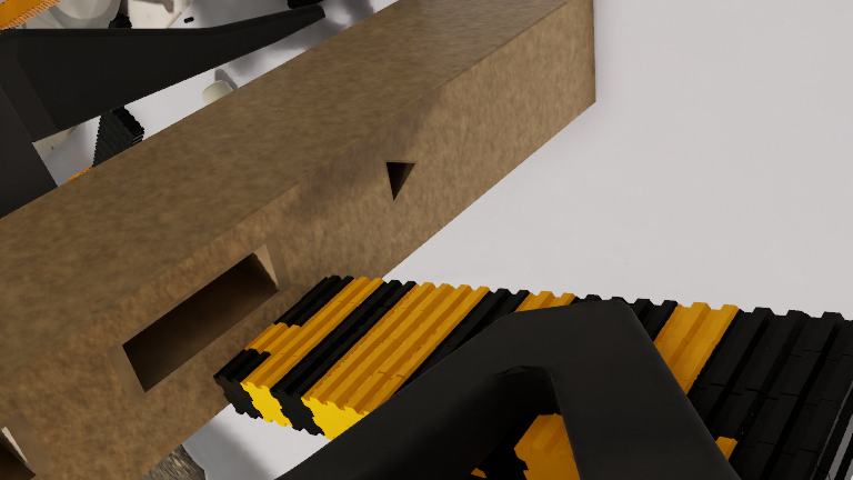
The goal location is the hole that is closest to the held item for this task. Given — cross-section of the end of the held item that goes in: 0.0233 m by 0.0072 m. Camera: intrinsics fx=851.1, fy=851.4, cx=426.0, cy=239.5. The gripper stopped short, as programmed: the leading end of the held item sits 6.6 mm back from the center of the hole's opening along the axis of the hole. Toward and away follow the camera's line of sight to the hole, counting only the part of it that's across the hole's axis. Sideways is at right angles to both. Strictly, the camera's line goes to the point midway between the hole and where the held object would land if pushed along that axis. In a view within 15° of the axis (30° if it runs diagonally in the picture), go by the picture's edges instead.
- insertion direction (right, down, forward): [-0.76, -0.28, 0.58]
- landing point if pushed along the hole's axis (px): (251, 325)
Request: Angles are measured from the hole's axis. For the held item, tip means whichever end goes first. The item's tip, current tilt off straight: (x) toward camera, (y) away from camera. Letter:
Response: y
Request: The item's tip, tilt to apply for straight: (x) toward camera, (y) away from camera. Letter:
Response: x
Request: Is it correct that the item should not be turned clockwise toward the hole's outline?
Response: No
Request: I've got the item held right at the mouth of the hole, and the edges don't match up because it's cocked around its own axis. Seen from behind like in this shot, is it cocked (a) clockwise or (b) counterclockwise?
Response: b
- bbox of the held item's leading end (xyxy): [211, 275, 342, 413]
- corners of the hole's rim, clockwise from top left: (121, 344), (265, 243), (280, 290), (144, 393)
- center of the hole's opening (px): (207, 315)
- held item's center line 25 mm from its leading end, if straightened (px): (412, 410)
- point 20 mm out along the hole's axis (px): (304, 368)
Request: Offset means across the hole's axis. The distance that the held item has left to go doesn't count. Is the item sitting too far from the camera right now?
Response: Yes
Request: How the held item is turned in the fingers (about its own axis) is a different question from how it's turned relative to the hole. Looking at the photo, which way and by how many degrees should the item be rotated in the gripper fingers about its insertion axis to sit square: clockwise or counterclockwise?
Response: clockwise, 1.9°
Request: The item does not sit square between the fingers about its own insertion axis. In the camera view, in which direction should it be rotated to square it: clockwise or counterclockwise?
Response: Clockwise
